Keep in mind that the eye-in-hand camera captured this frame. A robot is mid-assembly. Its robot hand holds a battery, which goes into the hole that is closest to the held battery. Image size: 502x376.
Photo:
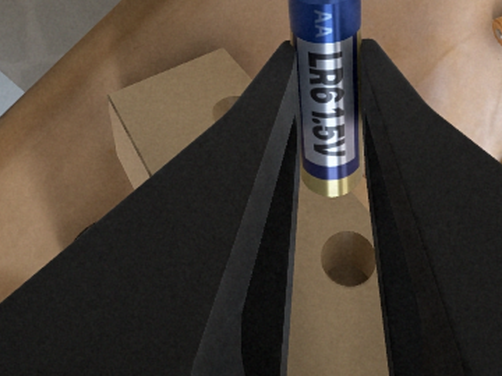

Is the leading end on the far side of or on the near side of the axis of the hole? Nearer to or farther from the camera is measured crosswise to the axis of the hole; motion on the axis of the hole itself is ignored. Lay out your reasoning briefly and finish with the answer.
Leading end at (332, 173), hole at (348, 257)
Gap along the axis ≈ 41.1 mm
Pushed straight in, it lands at (326, 285)
Its miss has a component of 30.0 px to the near side
Scale that way ≈ 3.83 px/mm
Offset = 30.0 / 3.83 = 7.8 mm
Answer: Near side
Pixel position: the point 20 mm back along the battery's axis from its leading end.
(329, 104)
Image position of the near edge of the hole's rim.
(347, 286)
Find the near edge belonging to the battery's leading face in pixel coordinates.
(329, 200)
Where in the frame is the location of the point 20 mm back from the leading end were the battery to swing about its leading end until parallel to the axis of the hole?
(335, 106)
